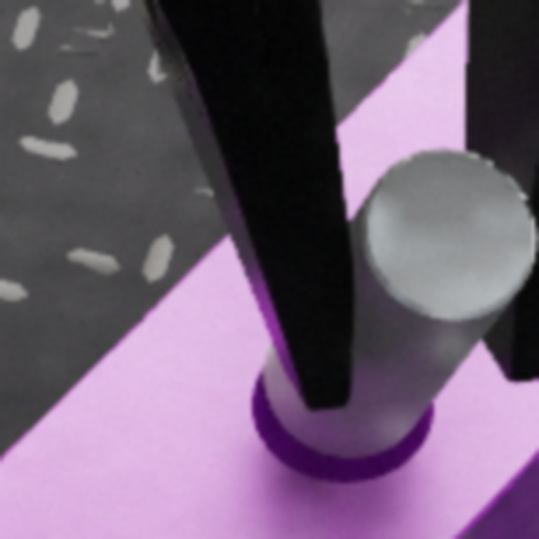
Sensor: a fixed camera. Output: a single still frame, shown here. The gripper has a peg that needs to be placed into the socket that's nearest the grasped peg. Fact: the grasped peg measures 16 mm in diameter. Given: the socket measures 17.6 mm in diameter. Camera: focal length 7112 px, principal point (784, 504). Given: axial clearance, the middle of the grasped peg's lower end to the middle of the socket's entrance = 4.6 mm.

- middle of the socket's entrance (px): (342, 406)
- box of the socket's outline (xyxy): [251, 330, 433, 482]
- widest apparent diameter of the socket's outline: 182 px
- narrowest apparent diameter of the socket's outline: 151 px
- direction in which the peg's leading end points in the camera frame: [-0.25, 0.25, 0.94]
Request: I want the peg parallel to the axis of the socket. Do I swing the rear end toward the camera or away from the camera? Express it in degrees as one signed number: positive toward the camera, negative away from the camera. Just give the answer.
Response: -18
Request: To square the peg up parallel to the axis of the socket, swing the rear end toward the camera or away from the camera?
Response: away
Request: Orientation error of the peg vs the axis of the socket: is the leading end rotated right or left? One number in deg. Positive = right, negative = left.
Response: -10
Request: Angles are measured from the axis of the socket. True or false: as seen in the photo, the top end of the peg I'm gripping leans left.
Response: False
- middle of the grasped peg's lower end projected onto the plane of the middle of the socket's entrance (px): (343, 404)
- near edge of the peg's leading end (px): (335, 457)
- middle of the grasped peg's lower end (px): (345, 378)
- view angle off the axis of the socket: 34 degrees
